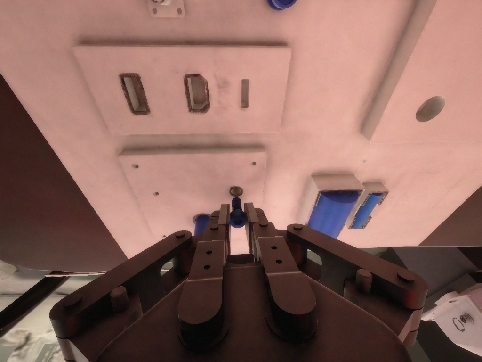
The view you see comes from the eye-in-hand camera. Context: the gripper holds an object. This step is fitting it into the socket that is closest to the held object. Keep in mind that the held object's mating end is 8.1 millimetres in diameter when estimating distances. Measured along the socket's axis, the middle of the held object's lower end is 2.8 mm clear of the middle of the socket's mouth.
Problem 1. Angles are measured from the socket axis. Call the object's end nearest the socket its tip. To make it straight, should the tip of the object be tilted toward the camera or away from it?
The tip should be tilted 10° toward the camera.
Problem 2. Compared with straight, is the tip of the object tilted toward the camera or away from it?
The tip is tilted 10° away from the camera.
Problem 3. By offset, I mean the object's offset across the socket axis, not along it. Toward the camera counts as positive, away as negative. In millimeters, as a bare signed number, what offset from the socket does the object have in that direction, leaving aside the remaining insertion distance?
-8.8
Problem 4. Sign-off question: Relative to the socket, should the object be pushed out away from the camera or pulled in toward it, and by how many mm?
In toward the camera, 8.8 mm
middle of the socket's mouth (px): (236, 191)
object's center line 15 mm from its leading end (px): (237, 211)
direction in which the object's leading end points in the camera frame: [-0.06, -0.50, 0.87]
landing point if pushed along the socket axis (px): (236, 198)
